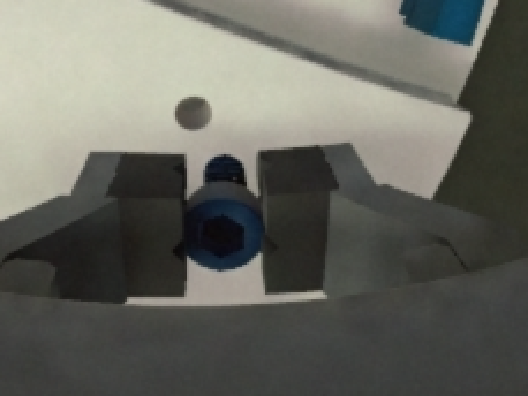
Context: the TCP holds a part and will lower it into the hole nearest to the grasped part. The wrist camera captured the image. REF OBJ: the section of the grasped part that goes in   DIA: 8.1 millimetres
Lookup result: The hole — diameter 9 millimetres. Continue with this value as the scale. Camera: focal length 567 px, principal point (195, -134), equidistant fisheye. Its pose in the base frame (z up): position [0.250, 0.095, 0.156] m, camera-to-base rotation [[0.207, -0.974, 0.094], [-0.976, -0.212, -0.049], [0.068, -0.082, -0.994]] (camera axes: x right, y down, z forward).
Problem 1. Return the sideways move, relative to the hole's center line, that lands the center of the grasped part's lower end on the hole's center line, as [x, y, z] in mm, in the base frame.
[-0.7, 3.6, 0.0]
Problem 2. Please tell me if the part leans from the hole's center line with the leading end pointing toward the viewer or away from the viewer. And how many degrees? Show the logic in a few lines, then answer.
Leading end at (224, 172)
20 mm back along its center line: (223, 214)
If it were straight, that would be at (238, 224)
The difference has a component of 12.3 px toward the viewer
At about 5.03 px/mm, that's 12.3 / 5.03 = 2.4 mm
Its tail end leans asin(2.4 / 20) = 7° that way, so its leading end points away from the viewer
Final answer: away, 7°
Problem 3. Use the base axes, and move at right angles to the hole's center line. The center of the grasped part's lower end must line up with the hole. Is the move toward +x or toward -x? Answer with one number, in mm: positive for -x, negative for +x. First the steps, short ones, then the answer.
Move to the right ≈ -3.6 mm, along [0.40, -0.91, 0.00]
Move away from the viewer ≈ -0.8 mm, along [-0.91, -0.40, 0.00]
x: -3.6 × 0.4 + -0.8 × -0.91 = -0.7 mm
Final answer: 0.7
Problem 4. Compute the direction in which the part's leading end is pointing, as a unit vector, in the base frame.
[-0.07, -0.14, -0.99]
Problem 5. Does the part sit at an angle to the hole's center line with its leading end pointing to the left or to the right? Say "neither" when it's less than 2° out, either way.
right
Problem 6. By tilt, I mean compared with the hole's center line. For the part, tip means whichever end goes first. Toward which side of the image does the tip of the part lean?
Right
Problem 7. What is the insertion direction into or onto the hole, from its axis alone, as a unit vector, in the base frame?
[0.00, 0.00, -1.00]
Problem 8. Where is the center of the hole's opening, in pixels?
(193, 113)
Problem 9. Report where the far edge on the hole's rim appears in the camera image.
(197, 129)
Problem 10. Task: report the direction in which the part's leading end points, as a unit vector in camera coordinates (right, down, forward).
[0.06, 0.18, 0.98]
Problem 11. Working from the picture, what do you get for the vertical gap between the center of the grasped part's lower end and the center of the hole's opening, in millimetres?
34.2 mm
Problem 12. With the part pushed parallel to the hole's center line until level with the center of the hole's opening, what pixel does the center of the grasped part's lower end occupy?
(208, 113)
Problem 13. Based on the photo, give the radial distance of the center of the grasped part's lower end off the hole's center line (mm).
3.7 mm
